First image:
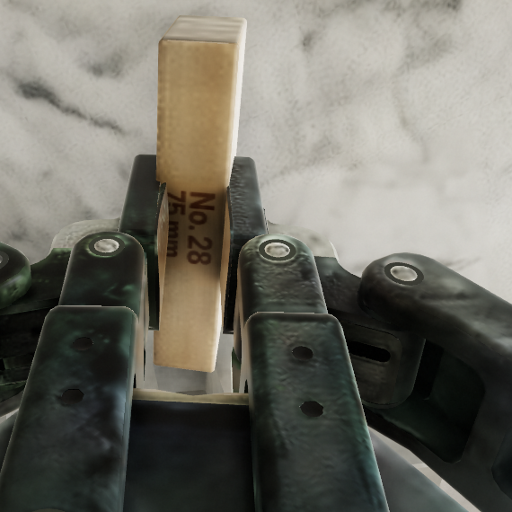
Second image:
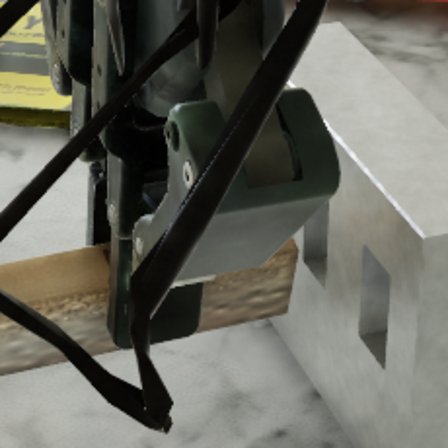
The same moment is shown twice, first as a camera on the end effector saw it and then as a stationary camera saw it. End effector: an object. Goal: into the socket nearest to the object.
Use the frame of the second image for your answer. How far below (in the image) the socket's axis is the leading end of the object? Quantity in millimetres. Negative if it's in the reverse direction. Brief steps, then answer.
Leading end at (284, 261), socket at (315, 231)
Gap along the axis ≈ 7.5 mm
Pushed straight in, it lands at (312, 256)
Its miss has a component of 24.5 px toward the bottom of the picture
Scale that way ≈ 4.04 px/mm
Offset = 24.5 / 4.04 = 6.1 mm
So: 6.1
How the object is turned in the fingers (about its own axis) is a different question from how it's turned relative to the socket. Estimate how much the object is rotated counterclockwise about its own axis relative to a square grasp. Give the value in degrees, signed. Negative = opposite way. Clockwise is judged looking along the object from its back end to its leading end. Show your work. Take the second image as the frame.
Across its leading end, its midline runs from (274, 240) to (294, 283)
Square in the fingers, that would run from (274, 242) to (295, 281)
So it's rolled about 7° clockwise
So: -7
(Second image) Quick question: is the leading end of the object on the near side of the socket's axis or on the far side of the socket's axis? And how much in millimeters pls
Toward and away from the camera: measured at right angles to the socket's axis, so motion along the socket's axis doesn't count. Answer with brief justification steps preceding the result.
The second image: leading end at (284, 261), socket at (315, 231)
The first image: leading end at (189, 338), socket at (189, 383)
Let g be the gap along the axis, d the offset away from the second image's camera, and s the offset downward in the second image
s ≈ 6.1 mm
In the second image it looks 8.9 mm out along the axis: 0.94 g + 0.34 d = 8.9
In the first image it looks -0.7 mm across the axis (right is positive): 0.68 d - 0.73 s = -0.7
Solving: g = 7.5 mm, d = 5.5 mm
So: far side, 5.5 mm
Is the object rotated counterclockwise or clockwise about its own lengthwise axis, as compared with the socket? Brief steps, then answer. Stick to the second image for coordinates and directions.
Across its leading end, its midline runs from (274, 240) to (294, 283)
Matched to the socket, that would run from (273, 247) to (295, 276)
So it's rolled about 19° clockwise
So: clockwise
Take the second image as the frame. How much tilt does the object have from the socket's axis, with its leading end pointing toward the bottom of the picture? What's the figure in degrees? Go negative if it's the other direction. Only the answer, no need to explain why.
-1
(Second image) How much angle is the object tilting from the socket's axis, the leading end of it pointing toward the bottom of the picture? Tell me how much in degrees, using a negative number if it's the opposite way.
-1
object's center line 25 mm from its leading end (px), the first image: (194, 251)
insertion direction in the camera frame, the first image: [-0.02, 0.85, 0.53]
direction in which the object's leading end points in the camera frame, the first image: [-0.01, 0.86, 0.50]
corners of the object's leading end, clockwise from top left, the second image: (280, 206), (300, 250), (288, 315), (269, 271)
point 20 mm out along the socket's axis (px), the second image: (238, 244)
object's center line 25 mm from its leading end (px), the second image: (188, 281)
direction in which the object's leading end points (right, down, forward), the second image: [0.93, -0.19, 0.32]
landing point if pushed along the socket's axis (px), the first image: (188, 361)
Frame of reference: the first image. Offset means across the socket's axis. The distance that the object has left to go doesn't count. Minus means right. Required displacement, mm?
-0.6 mm
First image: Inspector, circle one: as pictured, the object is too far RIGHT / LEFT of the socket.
Left
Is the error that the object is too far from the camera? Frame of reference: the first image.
Yes
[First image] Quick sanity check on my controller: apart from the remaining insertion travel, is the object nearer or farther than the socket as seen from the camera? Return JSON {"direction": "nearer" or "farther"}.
{"direction": "farther"}
